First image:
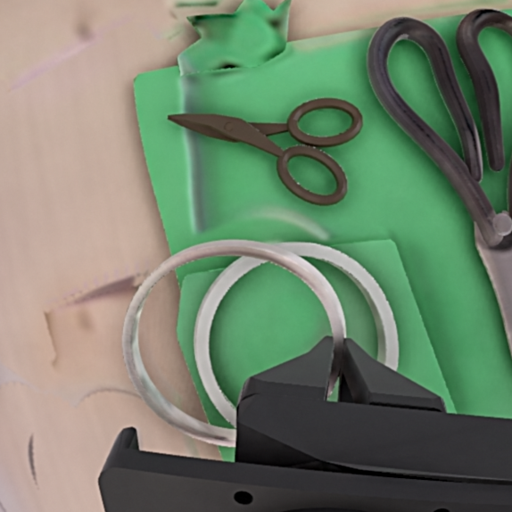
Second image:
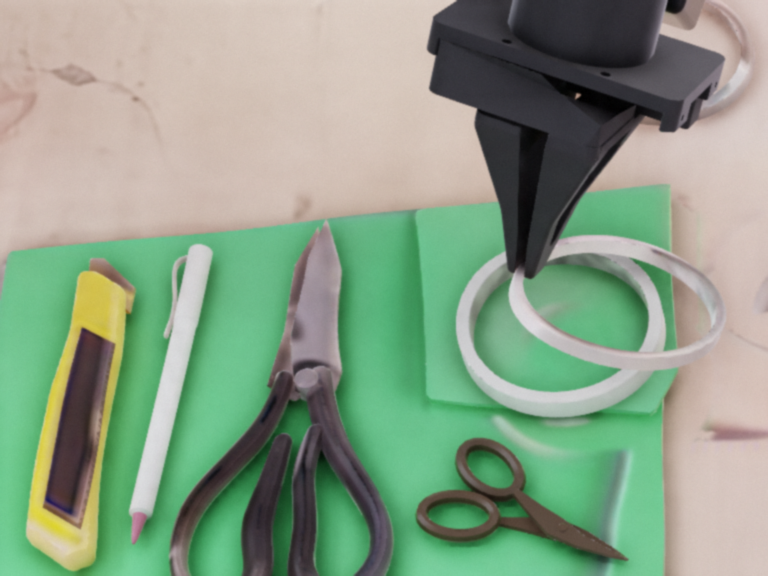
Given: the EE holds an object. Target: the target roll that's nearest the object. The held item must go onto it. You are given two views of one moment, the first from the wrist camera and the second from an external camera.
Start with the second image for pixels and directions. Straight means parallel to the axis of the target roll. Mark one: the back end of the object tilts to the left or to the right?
right
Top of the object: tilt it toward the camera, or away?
Toward
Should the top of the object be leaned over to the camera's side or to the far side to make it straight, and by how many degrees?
To the camera's side, 14 degrees.
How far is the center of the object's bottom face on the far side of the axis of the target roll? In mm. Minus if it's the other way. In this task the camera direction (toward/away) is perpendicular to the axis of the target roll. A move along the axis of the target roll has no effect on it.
-13.0
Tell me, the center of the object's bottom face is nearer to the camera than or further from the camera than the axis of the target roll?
Nearer
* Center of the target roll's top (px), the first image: (299, 347)
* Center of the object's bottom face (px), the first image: (233, 342)
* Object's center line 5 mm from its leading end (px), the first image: (230, 347)
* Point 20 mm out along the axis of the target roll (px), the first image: (303, 352)
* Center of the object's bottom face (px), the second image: (615, 309)
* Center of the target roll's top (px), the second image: (557, 317)
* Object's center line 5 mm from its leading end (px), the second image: (617, 299)
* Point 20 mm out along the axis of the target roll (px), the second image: (554, 286)
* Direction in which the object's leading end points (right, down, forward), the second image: [-0.15, 0.80, 0.58]
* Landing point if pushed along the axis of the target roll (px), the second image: (616, 337)
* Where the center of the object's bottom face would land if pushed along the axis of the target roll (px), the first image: (235, 338)
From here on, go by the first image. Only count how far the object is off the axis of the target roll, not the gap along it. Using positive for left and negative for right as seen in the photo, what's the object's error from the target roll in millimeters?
+26.6 mm
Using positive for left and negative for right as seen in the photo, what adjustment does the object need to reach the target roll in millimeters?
-26.6 mm
